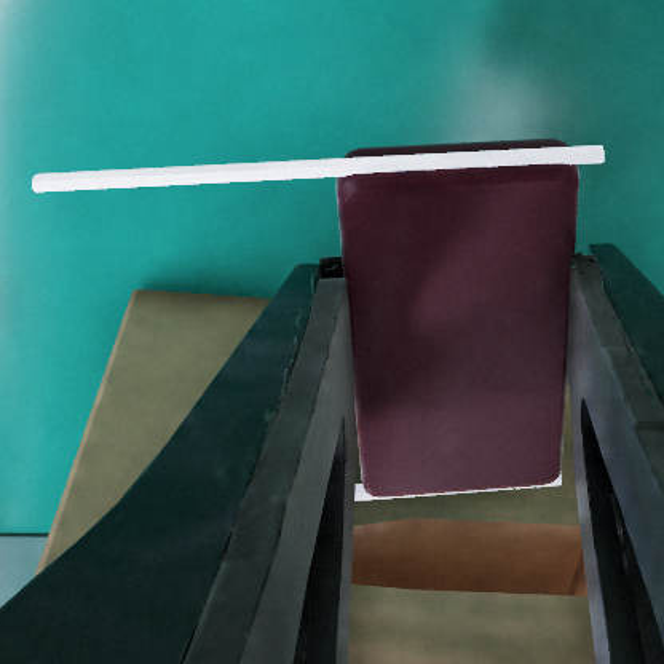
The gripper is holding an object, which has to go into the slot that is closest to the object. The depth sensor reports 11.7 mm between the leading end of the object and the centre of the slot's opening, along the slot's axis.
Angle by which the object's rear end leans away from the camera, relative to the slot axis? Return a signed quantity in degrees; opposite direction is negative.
+2.3
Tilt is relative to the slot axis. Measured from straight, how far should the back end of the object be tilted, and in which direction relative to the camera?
2.3°, toward the camera
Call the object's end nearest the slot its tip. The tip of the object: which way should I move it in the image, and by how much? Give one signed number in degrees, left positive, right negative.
9.2°
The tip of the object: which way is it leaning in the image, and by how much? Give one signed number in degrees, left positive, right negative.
-9.2°
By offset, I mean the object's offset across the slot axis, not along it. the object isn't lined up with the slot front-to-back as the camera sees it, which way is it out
forward, toward the camera
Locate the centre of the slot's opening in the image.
(401, 552)
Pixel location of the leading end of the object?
(355, 494)
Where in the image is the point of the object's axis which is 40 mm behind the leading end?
(329, 191)
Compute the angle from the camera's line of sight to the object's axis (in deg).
37.9°
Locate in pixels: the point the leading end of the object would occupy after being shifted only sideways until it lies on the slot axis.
(413, 486)
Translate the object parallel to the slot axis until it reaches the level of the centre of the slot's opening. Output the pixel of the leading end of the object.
(346, 560)
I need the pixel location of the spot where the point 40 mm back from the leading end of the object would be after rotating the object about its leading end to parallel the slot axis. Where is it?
(396, 210)
